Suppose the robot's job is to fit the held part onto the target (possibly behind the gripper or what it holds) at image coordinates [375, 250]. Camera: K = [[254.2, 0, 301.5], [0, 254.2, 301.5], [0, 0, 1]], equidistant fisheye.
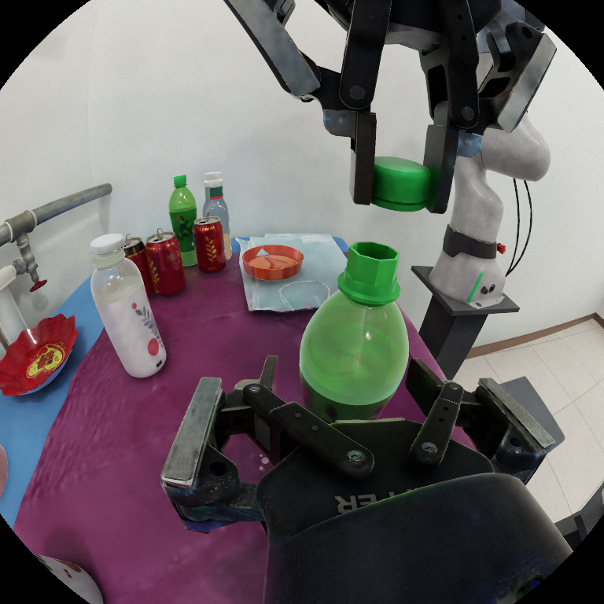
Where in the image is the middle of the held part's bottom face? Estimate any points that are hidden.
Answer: (394, 197)
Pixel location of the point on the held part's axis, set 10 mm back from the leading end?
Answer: (397, 177)
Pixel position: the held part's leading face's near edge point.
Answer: (393, 210)
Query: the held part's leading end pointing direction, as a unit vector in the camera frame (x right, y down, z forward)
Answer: [0.06, 0.68, 0.73]
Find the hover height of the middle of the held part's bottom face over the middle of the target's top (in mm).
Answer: 24.7
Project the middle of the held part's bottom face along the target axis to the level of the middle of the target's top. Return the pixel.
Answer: (386, 246)
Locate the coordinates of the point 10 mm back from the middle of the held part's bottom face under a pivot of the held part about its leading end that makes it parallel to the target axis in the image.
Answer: (397, 176)
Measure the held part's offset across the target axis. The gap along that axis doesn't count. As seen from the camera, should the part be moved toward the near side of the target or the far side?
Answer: near
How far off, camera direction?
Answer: 8.2 mm too far from the camera.
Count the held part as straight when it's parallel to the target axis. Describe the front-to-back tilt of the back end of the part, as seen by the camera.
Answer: Leaning toward the camera
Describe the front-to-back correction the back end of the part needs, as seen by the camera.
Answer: Leaning away from the camera
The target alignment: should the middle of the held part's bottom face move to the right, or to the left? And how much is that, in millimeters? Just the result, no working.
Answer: 4.9 mm left
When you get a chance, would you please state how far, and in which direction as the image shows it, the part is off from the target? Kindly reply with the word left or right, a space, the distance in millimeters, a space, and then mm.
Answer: right 4.9 mm
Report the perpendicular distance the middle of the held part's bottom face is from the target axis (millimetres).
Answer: 9.6
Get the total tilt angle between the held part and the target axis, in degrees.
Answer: 14
